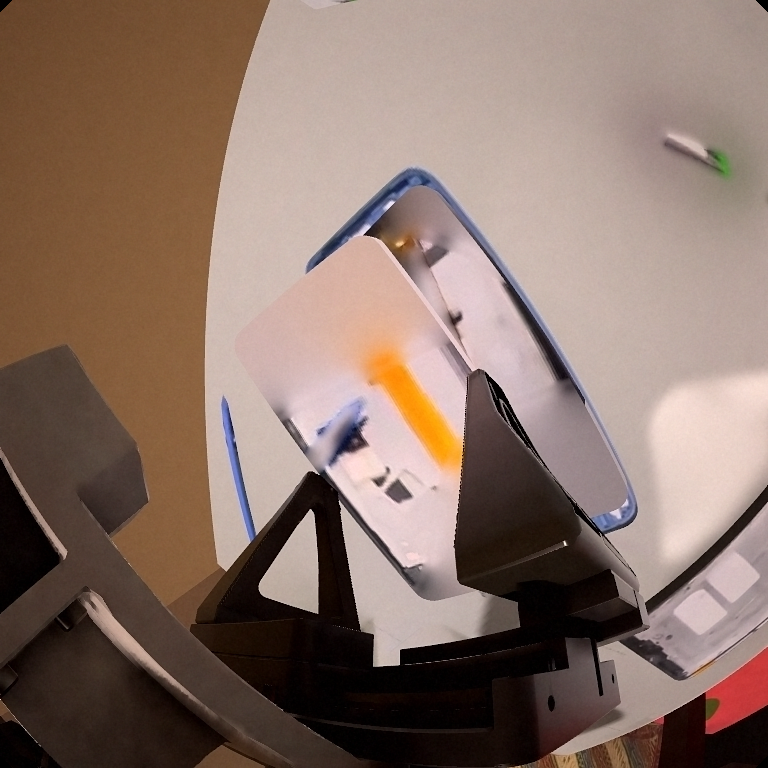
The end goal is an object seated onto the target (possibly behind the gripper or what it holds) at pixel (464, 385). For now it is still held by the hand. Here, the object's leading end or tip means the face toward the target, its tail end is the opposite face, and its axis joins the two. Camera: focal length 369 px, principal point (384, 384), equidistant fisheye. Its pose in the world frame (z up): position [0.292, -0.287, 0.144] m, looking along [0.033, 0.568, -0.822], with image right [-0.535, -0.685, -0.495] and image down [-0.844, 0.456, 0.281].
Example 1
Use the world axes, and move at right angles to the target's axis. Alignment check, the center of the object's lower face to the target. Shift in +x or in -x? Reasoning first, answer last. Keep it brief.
Move right ≈ 17.7 mm, along [-0.62, -0.79, 0.00]
Move down in the image ≈ -21.9 mm, along [-0.79, 0.62, 0.00]
x: 17.7 × -0.62 + -21.9 × -0.79 = 6.3 mm
Answer: +x
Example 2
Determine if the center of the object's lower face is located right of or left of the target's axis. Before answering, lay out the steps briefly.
Leading end at (404, 442), target at (464, 385)
Gap along the axis ≈ 14.7 mm
Pushed straight on, it lands at (419, 428)
Its miss has a component of 42.1 px left
Scale that way ≈ 2.37 px/mm
Offset = 42.1 / 2.37 = 17.8 mm
Answer: Left
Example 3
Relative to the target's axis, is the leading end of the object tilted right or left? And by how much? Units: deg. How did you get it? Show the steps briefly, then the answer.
Leading end at (404, 442)
10 mm back along its center line: (395, 454)
If it were straight, that would be at (391, 454)
The difference has a component of 3.7 px right
At about 2.51 px/mm, that's 3.7 / 2.51 = 1.5 mm
Its tail end leans asin(1.5 / 10) = 9° that way, so its leading end points left
Answer: Left, 9 degrees
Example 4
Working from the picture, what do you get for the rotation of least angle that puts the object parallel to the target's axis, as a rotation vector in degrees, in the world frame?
[-7, 5, 0]
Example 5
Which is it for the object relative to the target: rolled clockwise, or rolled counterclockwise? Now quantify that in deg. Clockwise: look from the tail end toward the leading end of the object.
Counterclockwise, 1 degree
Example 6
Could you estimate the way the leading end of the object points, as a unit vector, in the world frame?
[0.08, 0.13, -0.99]
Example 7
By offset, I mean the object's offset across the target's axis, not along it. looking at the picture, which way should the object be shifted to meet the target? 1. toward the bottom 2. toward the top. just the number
2
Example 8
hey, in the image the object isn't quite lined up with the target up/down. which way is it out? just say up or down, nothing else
down
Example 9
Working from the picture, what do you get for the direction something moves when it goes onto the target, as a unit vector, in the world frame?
[0.00, 0.00, -1.00]
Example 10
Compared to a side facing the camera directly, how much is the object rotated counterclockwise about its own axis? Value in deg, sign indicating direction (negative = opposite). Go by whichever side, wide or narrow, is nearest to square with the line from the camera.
-21
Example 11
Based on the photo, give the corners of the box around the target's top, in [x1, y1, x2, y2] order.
[316, 189, 626, 543]
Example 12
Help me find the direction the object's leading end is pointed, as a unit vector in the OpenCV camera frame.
[0.36, -0.29, 0.89]
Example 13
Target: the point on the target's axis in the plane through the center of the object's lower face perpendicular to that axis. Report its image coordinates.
(451, 398)
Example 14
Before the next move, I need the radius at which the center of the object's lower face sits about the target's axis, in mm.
28.2 mm
